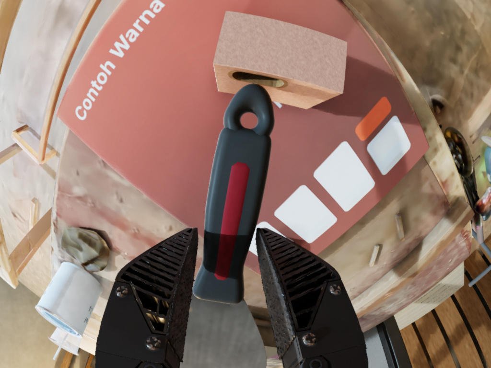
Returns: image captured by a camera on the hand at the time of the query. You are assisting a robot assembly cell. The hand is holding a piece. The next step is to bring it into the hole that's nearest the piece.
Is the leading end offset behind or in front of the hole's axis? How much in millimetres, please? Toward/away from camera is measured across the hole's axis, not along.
behind, 1.8 mm
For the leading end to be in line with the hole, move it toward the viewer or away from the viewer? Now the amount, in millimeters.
toward, 1.8 mm
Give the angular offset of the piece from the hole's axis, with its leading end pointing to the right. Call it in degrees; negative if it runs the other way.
+0.4
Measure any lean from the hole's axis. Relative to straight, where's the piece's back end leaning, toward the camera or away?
It's leaning toward the camera.
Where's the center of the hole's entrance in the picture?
(258,79)
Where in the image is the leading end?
(256,84)
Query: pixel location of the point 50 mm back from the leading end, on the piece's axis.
(239,175)
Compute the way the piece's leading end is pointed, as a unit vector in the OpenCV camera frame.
[0.18, -0.98, -0.11]
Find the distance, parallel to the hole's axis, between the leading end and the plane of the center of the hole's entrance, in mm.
2.3 mm
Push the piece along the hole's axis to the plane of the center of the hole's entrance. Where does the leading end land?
(256,80)
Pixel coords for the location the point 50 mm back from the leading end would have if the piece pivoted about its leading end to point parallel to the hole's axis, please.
(240,174)
